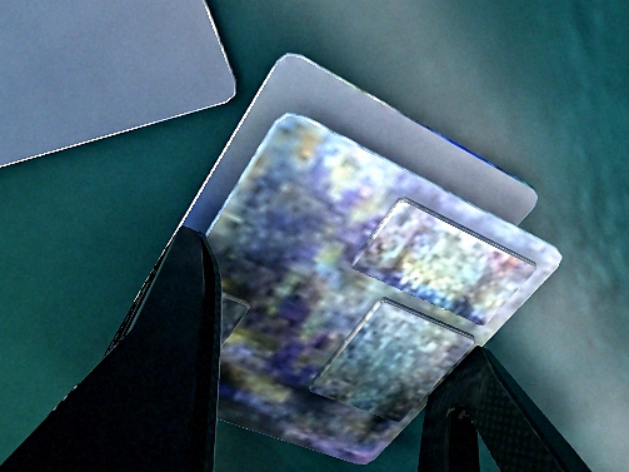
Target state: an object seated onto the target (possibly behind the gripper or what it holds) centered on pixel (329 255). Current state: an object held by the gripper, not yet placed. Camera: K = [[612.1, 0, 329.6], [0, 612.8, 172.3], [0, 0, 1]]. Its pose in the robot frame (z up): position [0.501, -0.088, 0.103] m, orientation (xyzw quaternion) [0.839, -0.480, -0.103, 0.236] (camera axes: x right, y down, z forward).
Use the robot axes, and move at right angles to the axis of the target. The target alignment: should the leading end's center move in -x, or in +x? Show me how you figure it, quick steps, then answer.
Move right ≈ 0.4 mm, along [0.58, -0.82, 0.00]
Move away from the camera ≈ -4.2 mm, along [-0.82, -0.58, 0.00]
x: 0.4 × 0.58 + -4.2 × -0.82 = 3.7 mm
Answer: +x
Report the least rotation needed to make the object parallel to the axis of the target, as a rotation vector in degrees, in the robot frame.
[-1, 0, 0]
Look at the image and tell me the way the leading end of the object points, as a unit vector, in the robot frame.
[-0.01, 0.02, -1.00]
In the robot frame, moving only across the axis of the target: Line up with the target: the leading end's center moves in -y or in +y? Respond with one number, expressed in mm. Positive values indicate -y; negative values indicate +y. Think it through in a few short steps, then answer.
Move right ≈ 0.4 mm, along [0.58, -0.82, 0.00]
Move away from the camera ≈ -4.2 mm, along [-0.82, -0.58, 0.00]
y: 0.4 × -0.82 + -4.2 × -0.58 = 2.1 mm
Answer: -2.1
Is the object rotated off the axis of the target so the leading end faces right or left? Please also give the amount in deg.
Left, 1°
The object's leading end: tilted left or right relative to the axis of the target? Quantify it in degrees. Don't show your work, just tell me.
Left, 1°
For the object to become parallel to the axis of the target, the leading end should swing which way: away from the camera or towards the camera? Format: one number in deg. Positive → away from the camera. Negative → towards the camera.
0
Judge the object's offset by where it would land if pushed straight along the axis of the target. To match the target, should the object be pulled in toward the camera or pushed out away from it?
Pulled in
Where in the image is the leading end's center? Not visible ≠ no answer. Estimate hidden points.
[333, 318]
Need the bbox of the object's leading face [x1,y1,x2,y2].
[114, 104, 567, 463]
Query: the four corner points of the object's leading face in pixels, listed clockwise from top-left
[284, 104], [567, 251], [366, 463], [114, 381]
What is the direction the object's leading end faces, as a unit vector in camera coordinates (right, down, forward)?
[-0.08, -0.50, 0.86]
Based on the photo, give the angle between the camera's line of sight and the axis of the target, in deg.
37°
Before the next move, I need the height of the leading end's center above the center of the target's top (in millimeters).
13.6 mm
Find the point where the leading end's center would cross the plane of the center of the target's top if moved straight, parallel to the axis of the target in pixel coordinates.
[329, 272]
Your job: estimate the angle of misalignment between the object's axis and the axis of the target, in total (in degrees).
1°
